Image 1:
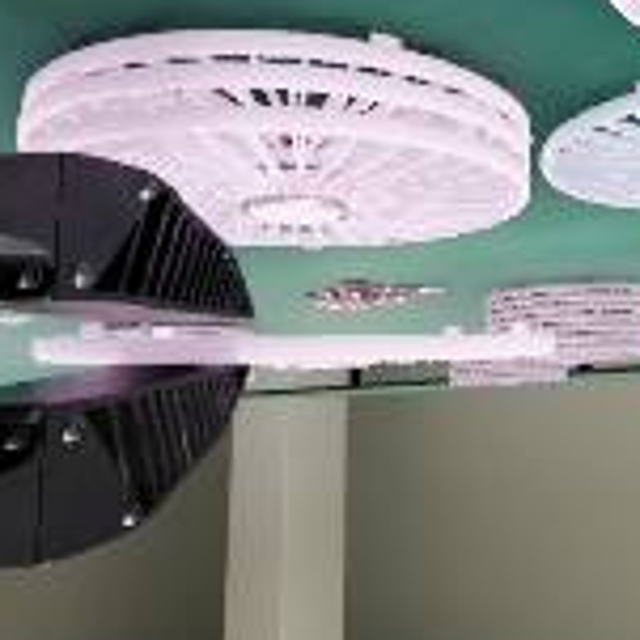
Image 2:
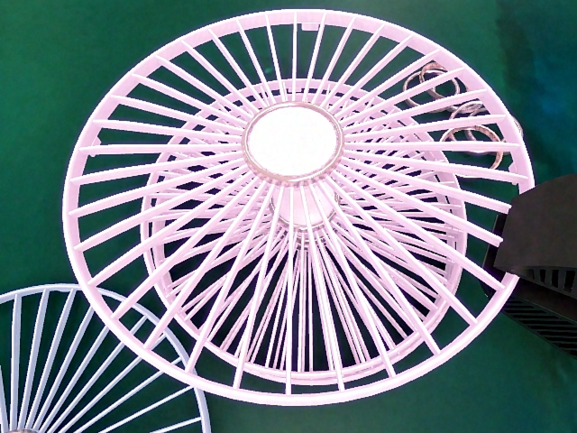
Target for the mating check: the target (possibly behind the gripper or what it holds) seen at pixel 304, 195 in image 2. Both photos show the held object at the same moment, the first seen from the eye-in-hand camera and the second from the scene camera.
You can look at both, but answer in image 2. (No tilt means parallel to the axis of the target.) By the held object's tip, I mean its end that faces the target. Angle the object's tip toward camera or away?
away

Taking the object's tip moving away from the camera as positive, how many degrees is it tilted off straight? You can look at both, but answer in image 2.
-4°

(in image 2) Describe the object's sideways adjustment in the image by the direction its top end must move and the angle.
Right, 3°

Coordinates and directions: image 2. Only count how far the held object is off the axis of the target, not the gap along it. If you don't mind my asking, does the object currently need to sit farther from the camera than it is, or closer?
farther

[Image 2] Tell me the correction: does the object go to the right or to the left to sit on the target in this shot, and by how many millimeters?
To the right, 4.9 millimeters
